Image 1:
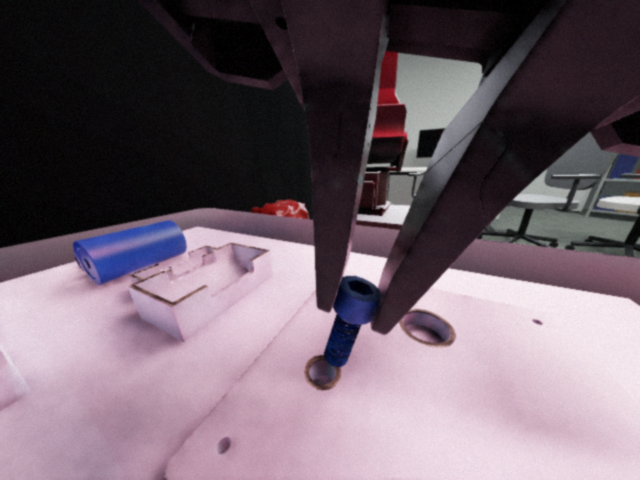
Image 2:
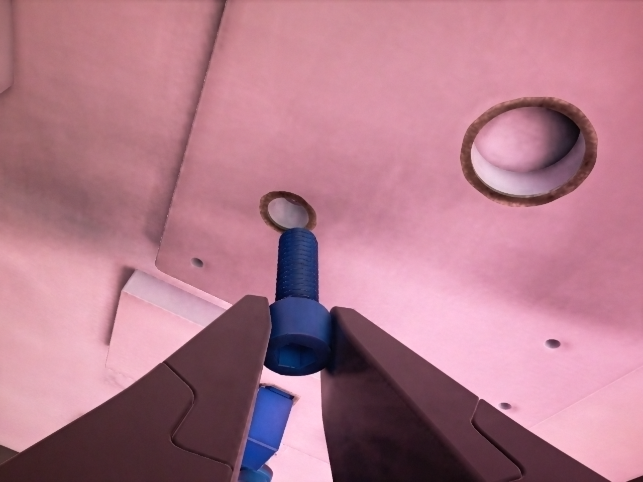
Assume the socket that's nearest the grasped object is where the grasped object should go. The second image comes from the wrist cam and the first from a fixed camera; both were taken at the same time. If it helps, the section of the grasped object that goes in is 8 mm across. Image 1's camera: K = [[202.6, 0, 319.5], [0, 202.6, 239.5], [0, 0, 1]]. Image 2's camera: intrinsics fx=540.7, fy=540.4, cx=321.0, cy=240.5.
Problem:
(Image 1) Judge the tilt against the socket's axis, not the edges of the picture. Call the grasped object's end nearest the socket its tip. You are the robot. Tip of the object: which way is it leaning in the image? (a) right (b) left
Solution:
b
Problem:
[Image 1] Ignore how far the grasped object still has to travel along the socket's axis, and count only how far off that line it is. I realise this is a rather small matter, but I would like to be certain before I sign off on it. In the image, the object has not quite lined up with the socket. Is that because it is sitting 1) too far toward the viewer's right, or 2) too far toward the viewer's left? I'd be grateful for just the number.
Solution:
1
